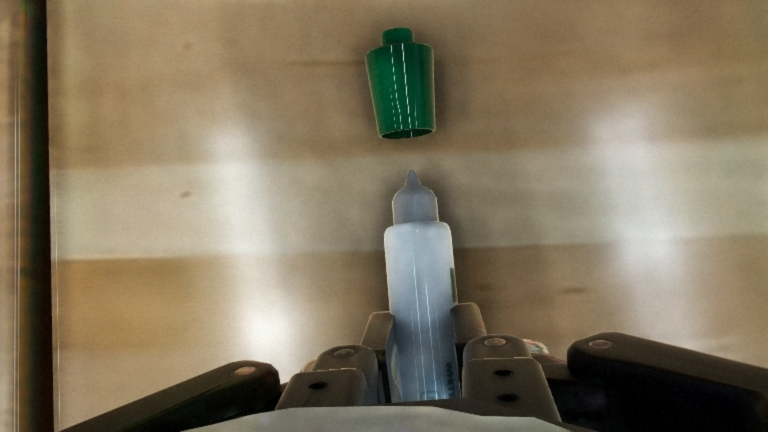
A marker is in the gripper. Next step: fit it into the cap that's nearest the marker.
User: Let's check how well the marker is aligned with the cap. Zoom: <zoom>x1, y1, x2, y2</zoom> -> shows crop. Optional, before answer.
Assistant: <zoom>290, 70, 530, 310</zoom>
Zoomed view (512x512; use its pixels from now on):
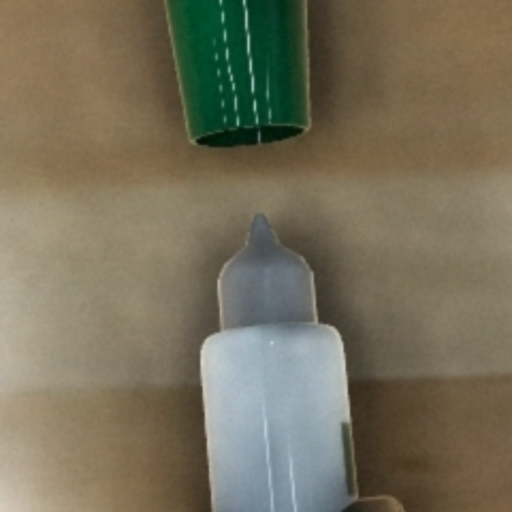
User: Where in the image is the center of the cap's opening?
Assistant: [249, 136]
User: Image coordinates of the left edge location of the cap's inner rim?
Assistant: [194, 142]
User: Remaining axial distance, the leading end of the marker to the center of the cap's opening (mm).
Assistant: 10 mm
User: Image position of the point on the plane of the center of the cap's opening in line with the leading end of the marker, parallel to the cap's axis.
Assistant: [251, 138]
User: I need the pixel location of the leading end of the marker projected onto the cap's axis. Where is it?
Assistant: [257, 212]
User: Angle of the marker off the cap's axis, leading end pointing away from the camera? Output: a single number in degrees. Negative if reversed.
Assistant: +7
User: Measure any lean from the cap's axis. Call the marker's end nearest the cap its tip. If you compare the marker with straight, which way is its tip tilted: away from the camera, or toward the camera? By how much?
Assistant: Away from the camera, 7 degrees
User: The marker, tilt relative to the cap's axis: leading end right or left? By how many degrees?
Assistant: right, 1 degree
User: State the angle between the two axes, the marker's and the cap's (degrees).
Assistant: 7 degrees
